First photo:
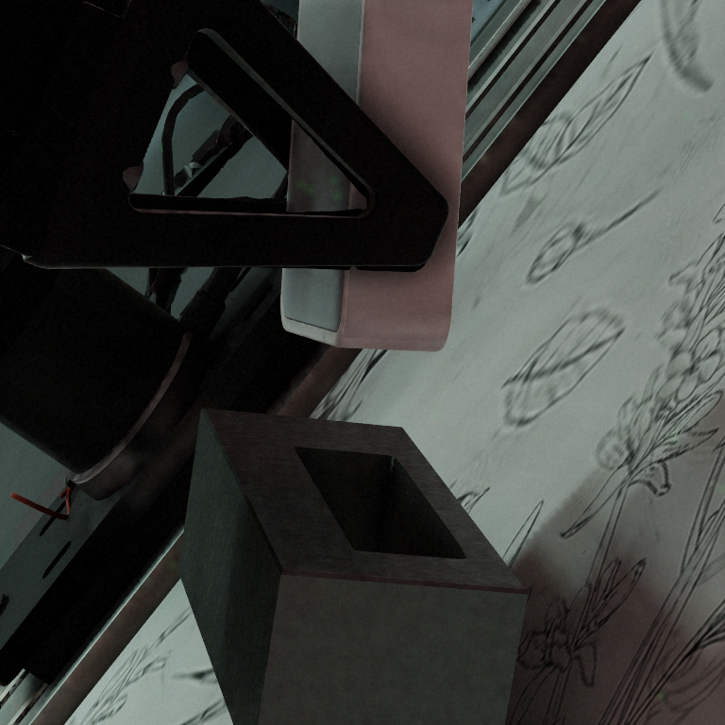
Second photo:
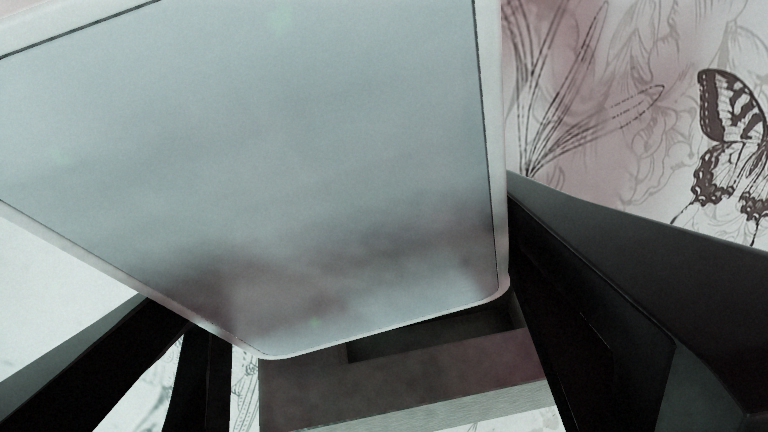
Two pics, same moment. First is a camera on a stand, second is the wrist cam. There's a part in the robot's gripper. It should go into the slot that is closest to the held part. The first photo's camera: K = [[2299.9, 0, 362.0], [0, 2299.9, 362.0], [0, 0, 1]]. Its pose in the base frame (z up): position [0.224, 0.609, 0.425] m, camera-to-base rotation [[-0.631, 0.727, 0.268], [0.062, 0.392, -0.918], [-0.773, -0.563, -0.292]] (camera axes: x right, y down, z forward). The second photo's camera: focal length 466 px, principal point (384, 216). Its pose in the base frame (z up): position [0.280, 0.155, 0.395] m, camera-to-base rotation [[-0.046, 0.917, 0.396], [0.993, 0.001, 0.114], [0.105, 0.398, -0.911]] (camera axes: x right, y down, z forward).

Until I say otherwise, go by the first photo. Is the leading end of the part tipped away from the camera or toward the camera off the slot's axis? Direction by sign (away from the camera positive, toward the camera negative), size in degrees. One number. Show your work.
If it were straight, the part would be seen about 77° from end-on
It's seen about 87° from end-on
Its back end leans 87 - 77 = 10° away from the camera, so its leading end points toward the camera
So: -10
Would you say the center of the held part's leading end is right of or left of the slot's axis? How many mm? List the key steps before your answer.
Leading end at (359, 341), slot at (376, 499)
Gap along the axis ≈ 28.4 mm
Pushed straight in, it lands at (338, 471)
Its miss has a component of 41.8 px left
Scale that way ≈ 4.82 px/mm
Offset = 41.8 / 4.82 = 8.7 mm
So: Left, 8.7 mm
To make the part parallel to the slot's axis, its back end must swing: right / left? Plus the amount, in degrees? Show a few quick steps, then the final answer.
Leading end at (359, 341)
50 mm back along its center line: (373, 100)
If it were straight, that would be at (396, 104)
The difference has a component of 24.1 px left
At about 4.88 px/mm, that's 24.1 / 4.88 = 4.9 mm
Its back end leans asin(4.9 / 50) = 6° that way, so its leading end points right
So: Right, 6°
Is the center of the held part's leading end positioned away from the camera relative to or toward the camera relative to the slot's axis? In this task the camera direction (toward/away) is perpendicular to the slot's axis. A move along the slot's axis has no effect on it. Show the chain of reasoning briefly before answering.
The first photo: leading end at (359, 341), slot at (376, 499)
The second photo: leading end at (378, 294), slot at (435, 310)
Let g be the gap along the axis, d the offset away from the first photo's camera, and s the offset to the right in the first photo
s ≈ -8.7 mm
In the first photo it looks 31.9 mm out along the axis: 0.96 g + 0.28 d = 31.9
In the second photo it looks -15.9 mm across the axis (right is positive): -1.0 d - 0.05 s = -15.9
Solving: g = 28.5 mm, d = 16.3 mm
So: Away
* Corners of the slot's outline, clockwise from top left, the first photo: (292, 446), (395, 455), (470, 560), (353, 550)
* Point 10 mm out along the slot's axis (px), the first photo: (383, 453)
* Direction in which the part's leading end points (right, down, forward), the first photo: [-0.06, 1.00, 0.06]
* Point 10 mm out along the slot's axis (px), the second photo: (436, 297)
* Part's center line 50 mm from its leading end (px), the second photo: (311, 195)
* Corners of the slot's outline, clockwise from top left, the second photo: (331, 299), (521, 262), (547, 322), (339, 365)
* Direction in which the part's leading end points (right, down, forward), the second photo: [0.24, 0.50, 0.83]
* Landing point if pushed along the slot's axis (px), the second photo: (384, 334)
